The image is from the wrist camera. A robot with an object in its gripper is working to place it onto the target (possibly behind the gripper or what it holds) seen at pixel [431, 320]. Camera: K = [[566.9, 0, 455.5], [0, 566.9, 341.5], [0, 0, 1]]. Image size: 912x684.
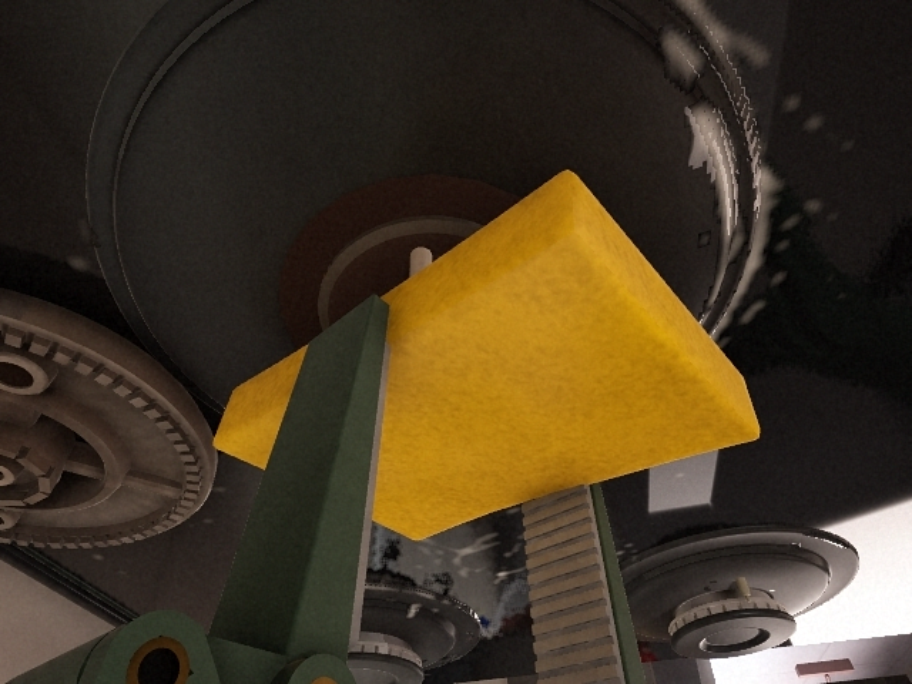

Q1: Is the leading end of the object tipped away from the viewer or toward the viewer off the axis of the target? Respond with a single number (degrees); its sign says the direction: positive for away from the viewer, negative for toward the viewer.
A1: -6
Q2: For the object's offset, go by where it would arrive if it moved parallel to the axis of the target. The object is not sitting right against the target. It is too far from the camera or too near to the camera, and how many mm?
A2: Too far from the camera, by 5.1 mm.
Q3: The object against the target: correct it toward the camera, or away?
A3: toward the camera
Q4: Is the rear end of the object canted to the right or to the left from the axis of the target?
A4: left
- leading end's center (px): (470, 380)
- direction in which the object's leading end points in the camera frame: [0.07, -0.76, 0.65]
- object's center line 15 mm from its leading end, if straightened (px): (474, 423)
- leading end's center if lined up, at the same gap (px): (432, 369)
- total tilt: 9°
